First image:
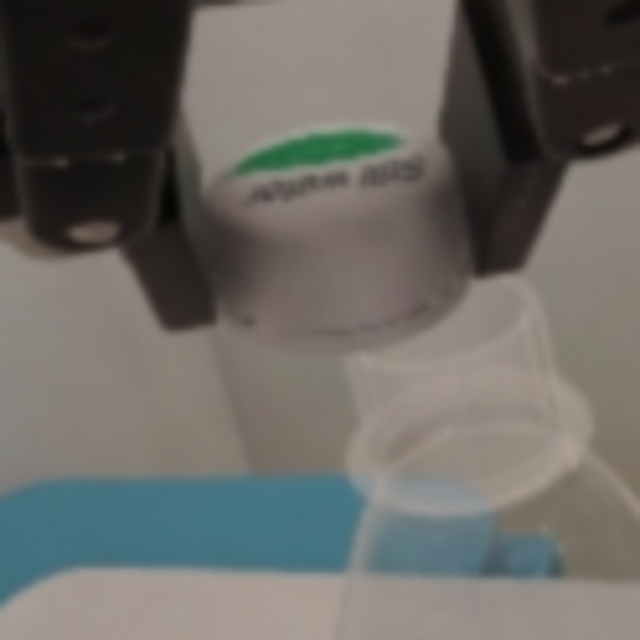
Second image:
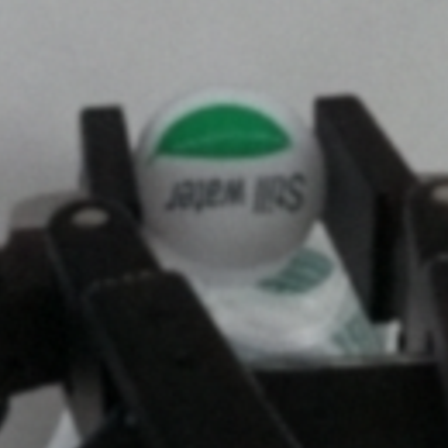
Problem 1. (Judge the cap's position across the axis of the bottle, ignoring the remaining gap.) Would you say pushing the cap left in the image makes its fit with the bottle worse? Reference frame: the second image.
Yes

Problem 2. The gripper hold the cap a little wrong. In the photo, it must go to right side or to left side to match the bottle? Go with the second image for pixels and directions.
Right side

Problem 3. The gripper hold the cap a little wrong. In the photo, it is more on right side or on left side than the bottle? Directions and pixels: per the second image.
Left side

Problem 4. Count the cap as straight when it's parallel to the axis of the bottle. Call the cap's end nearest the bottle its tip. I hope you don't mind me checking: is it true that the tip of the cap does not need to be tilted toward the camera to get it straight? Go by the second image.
No

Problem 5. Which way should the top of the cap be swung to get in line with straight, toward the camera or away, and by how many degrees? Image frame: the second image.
Away from the camera, 6°

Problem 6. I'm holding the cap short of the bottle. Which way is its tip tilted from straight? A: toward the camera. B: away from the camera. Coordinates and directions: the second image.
B

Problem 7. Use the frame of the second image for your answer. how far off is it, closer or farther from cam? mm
farther, 4.2 mm

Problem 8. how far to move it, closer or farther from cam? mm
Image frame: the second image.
closer, 4.2 mm

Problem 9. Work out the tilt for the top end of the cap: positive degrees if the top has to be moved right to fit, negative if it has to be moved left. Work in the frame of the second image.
-7°

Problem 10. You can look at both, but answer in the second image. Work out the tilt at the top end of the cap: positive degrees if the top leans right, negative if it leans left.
+7°

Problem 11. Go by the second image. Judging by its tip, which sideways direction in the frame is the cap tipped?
Left
